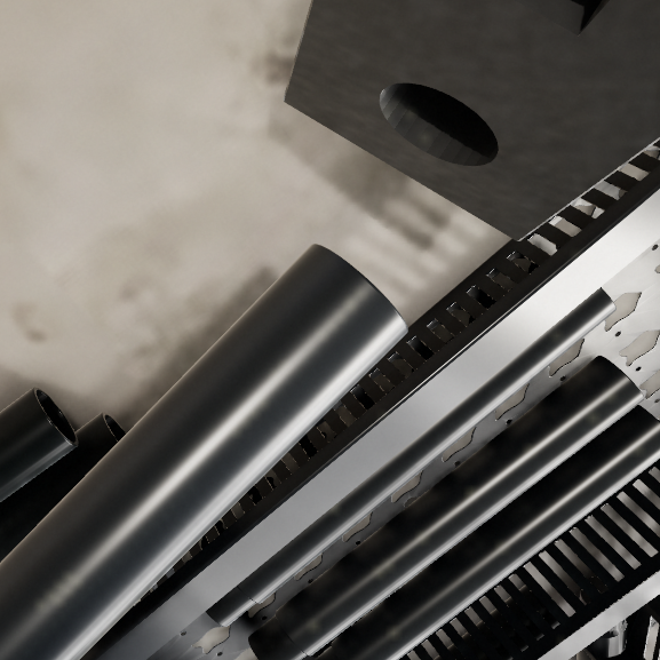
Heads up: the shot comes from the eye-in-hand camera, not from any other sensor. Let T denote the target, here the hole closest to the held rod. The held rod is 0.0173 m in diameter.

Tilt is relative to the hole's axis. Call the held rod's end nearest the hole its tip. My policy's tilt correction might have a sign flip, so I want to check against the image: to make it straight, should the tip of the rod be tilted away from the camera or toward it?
The tip should be tilted away from the camera.
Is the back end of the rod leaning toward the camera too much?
No
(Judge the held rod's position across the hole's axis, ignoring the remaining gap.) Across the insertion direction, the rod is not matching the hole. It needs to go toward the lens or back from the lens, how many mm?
Back from the lens, 11.5 mm.
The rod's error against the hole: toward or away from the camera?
Toward
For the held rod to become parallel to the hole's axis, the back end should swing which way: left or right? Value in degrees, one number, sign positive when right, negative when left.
11
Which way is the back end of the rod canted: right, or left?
It's canted left.
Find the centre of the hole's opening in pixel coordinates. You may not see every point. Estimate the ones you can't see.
[437, 125]
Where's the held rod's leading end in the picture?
[359, 287]
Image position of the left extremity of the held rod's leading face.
[311, 244]
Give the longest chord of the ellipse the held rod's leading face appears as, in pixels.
129 px
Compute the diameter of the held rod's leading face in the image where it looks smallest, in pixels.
23 px
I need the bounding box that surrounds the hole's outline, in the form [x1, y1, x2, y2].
[379, 83, 498, 165]
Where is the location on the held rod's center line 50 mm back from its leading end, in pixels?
[102, 547]
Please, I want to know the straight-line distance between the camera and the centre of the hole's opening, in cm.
15.6 cm
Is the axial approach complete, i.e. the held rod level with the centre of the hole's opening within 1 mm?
No
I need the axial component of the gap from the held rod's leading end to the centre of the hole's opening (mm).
30.3 mm
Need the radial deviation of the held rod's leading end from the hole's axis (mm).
12.1 mm
